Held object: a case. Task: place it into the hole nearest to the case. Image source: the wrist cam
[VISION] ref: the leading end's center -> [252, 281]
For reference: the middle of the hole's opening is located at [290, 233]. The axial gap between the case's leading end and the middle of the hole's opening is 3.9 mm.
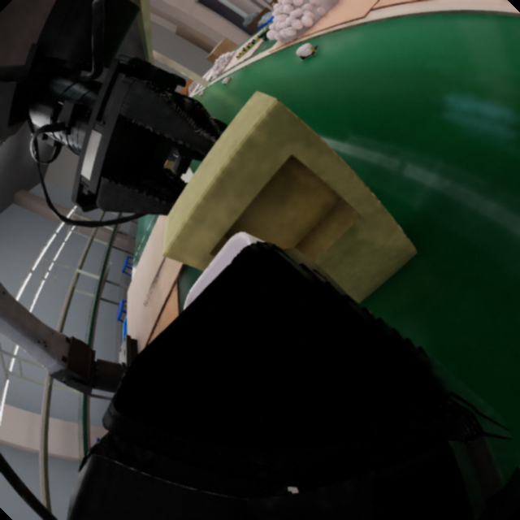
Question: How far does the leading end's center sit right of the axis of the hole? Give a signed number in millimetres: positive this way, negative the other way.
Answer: -21.2
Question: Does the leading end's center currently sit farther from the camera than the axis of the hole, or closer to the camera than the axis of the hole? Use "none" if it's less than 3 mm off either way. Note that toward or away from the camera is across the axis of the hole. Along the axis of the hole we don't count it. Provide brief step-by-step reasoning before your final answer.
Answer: Leading end at [252, 281], hole at [290, 233]
Gap along the axis ≈ 3.9 mm
Pushed straight in, it lands at [250, 274]
Its miss has a component of 23.1 px farther from the camera
Scale that way ≈ 1.74 px/mm
Offset = 23.1 / 1.74 = 13.3 mm
=> farther
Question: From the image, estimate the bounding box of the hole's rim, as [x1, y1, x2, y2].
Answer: [208, 154, 361, 285]
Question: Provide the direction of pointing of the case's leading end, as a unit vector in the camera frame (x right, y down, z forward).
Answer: [-0.24, -0.68, 0.69]
